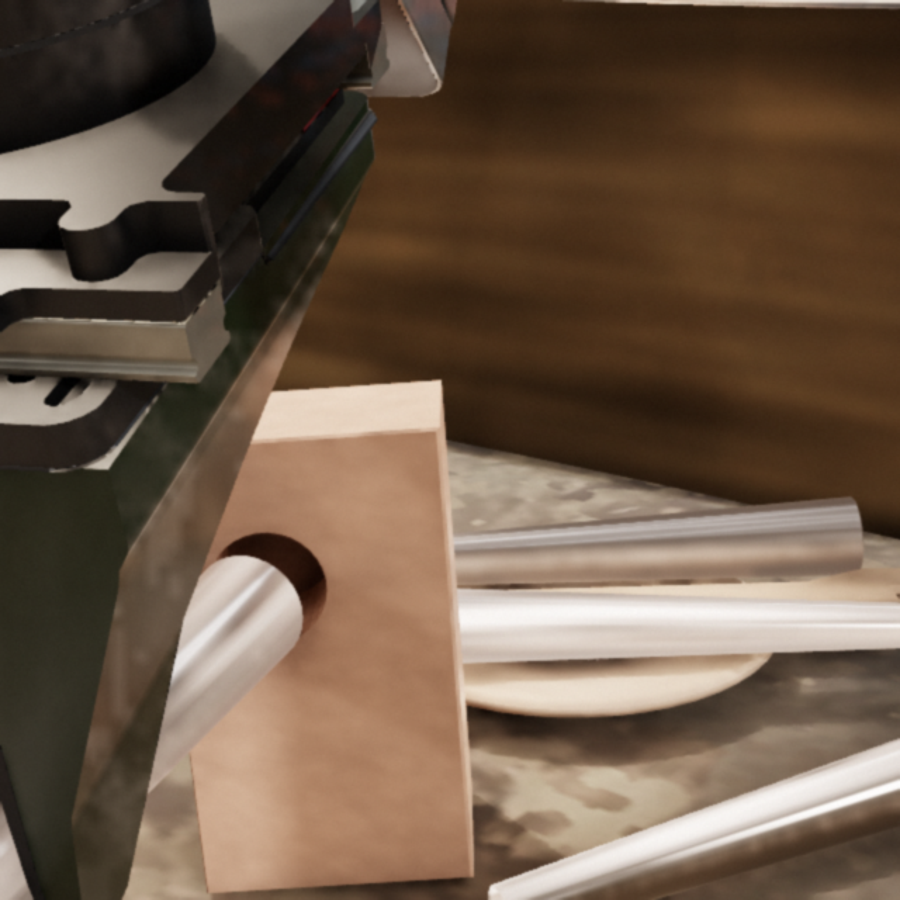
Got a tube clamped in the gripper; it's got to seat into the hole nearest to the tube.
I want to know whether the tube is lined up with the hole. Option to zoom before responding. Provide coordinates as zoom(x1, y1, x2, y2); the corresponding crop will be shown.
zoom(90, 460, 360, 730)
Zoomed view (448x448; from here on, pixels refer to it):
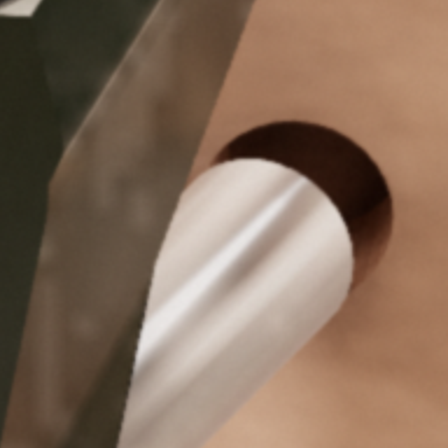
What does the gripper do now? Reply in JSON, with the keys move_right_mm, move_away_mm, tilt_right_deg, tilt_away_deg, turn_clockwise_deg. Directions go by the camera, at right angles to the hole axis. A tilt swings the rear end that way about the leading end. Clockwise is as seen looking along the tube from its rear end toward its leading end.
{"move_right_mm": 2.0, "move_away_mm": -2.7, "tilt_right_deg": 14, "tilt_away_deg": -7, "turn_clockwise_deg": 0}
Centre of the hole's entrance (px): (294, 214)
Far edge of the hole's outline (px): (265, 301)
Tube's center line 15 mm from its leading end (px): (206, 305)
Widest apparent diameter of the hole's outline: 197 px
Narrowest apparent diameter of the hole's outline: 182 px
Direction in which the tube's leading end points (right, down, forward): [0.27, -0.30, 0.92]
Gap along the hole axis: 5.2 mm
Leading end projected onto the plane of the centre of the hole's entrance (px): (269, 230)
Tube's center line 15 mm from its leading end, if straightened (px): (245, 302)
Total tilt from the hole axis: 16°
